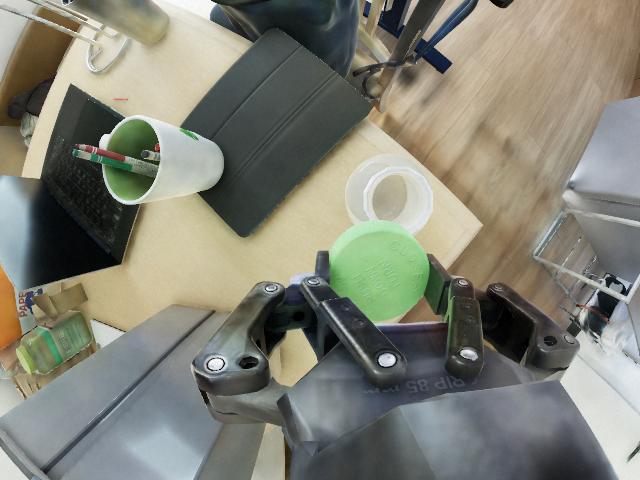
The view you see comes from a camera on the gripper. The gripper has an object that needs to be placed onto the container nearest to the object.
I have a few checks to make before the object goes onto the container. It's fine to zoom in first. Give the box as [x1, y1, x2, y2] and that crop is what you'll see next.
[240, 90, 530, 380]
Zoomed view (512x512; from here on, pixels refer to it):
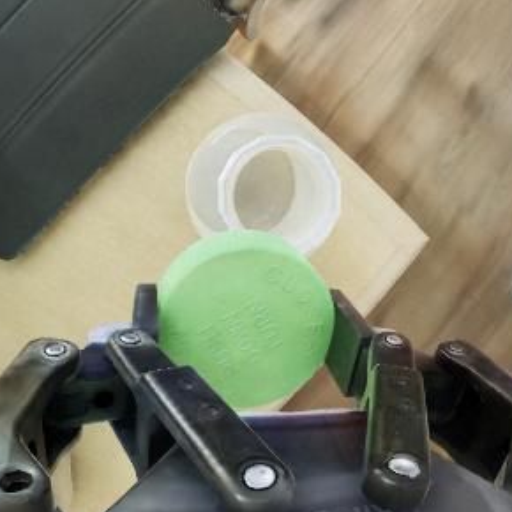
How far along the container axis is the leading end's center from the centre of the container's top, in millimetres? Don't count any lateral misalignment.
Hard to tell from nearly end-on: about 32 to 54 mm. A look from the side would help.
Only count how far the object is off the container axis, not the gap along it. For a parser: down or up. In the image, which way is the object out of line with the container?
down
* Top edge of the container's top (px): (283, 133)
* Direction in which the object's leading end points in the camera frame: [0.03, -0.35, 0.93]
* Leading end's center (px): (238, 310)
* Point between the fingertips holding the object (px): (238, 303)
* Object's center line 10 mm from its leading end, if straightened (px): (241, 319)
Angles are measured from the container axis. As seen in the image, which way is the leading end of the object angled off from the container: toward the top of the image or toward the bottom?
top
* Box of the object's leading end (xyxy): [153, 229, 318, 380]
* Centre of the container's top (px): (282, 197)
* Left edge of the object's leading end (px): (153, 311)
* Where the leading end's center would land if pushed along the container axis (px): (228, 284)
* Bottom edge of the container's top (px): (279, 260)
